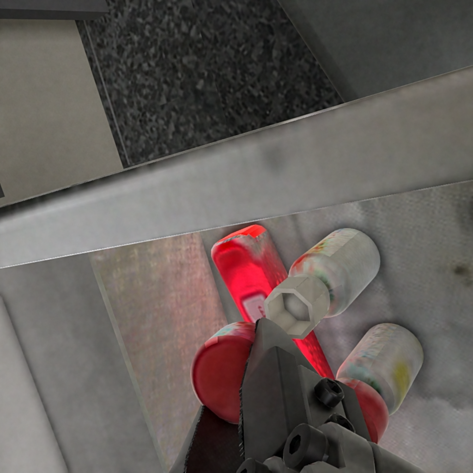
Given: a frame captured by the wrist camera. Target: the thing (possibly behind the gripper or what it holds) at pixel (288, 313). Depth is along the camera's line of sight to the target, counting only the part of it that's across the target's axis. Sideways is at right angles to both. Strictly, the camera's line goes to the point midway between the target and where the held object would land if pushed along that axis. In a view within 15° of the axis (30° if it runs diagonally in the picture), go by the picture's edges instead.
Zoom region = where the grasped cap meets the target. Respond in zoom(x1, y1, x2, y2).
zoom(170, 210, 370, 410)
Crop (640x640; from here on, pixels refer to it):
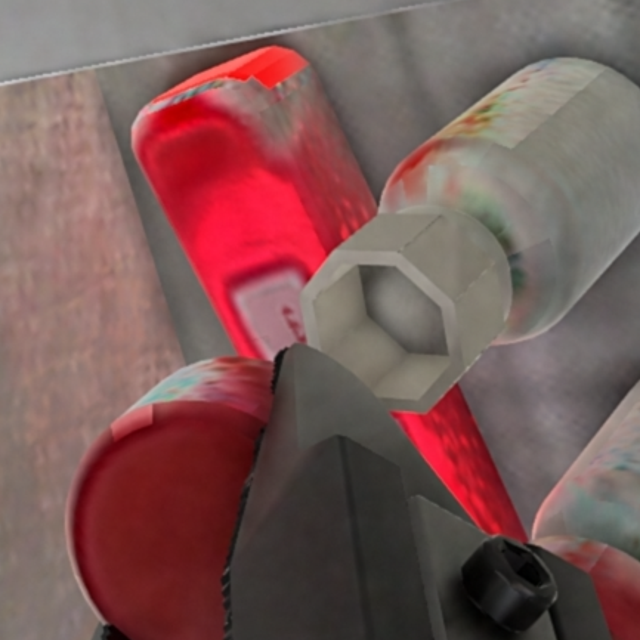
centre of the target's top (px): (380, 331)
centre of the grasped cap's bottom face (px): (250, 488)
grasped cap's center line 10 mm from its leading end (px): (211, 535)
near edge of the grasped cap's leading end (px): (342, 399)
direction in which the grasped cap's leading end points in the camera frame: [0.32, -0.15, 0.93]
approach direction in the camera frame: [0.52, -0.30, 0.80]
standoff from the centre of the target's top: 28 mm
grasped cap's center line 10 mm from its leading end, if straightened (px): (186, 549)
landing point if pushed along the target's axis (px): (399, 344)

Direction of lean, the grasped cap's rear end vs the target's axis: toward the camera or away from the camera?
toward

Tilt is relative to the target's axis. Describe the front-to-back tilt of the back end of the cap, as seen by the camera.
Leaning toward the camera

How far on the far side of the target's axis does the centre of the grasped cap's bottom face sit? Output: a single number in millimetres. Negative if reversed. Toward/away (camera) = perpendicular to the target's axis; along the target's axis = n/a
-1
